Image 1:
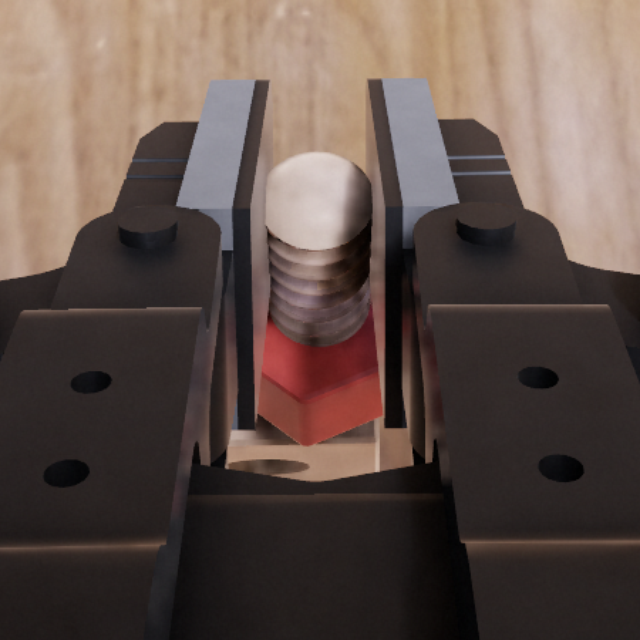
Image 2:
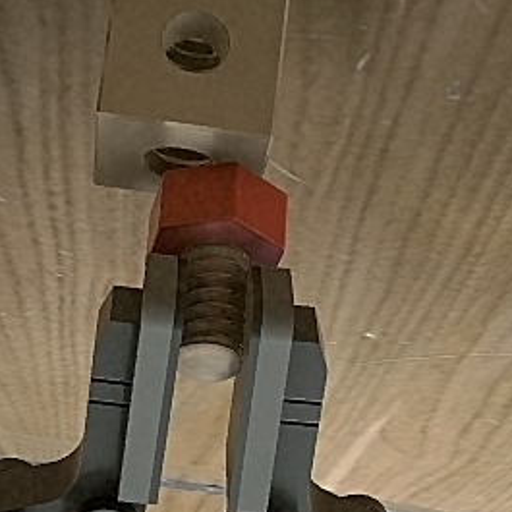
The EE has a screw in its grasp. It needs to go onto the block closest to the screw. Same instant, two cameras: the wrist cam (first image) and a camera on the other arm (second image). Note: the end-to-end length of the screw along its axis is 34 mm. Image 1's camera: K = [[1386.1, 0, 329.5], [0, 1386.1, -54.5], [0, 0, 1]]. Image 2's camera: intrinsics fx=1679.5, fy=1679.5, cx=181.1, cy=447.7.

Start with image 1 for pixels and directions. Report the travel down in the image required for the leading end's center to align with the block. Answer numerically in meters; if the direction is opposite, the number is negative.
-0.005

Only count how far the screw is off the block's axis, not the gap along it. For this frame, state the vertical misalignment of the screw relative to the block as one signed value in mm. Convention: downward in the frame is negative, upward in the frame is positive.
-5 mm

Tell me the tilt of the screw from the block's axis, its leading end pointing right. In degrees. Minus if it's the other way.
-1

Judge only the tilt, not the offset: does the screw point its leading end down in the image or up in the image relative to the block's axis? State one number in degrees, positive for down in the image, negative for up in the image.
14

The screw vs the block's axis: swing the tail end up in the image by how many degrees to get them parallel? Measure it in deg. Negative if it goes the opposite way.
-14
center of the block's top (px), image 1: (258, 322)
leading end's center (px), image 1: (319, 349)
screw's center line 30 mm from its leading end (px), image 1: (316, 214)
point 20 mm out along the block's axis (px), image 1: (246, 275)
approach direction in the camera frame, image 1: [0.02, 0.50, 0.87]
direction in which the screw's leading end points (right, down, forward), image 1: [0.00, 0.69, 0.72]
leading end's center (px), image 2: (218, 202)
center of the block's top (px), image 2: (179, 164)
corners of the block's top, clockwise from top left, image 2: (94, 114), (274, 138), (255, 208), (91, 187)
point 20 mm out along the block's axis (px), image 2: (165, 271)
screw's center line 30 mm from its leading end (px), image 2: (207, 348)
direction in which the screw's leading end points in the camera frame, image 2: [0.07, -0.88, 0.47]
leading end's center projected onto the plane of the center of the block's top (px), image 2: (220, 180)
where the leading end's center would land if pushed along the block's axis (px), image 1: (320, 357)

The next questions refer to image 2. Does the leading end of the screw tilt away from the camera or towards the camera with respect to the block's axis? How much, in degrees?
away, 14°

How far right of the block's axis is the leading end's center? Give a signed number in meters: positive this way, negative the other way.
0.008
